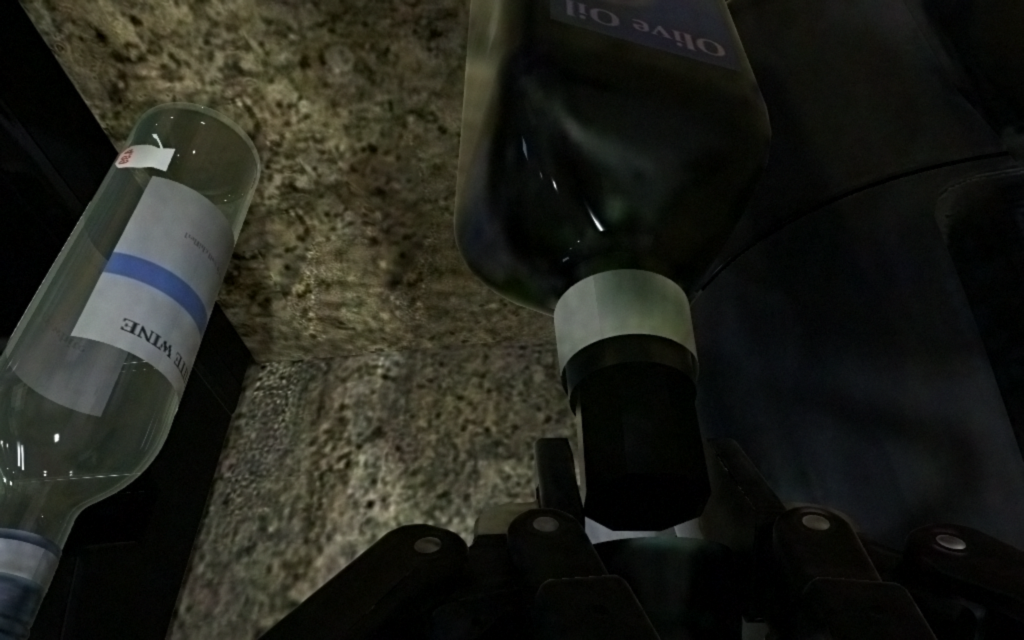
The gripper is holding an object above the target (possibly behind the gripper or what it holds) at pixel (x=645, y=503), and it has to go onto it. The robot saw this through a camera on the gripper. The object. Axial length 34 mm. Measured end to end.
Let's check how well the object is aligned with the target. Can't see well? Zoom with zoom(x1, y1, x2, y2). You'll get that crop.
zoom(540, 410, 770, 640)
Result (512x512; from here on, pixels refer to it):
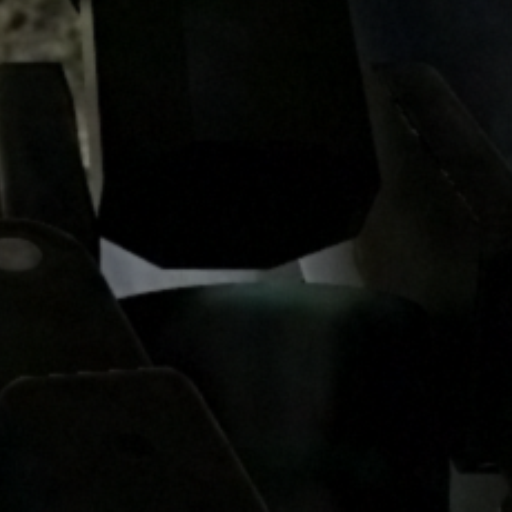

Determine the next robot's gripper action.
Swing the object's tail end 11° to the near side, pivoting on its leading end. Shift the object 4.6 mm to the near side. Then guide it straight on.
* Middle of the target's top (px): (235, 209)
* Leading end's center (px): (244, 325)
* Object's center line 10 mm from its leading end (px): (255, 447)
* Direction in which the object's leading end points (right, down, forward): [0.00, -0.87, 0.50]
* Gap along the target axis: 8.7 mm
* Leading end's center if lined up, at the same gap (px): (246, 302)
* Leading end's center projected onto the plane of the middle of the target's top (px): (233, 233)
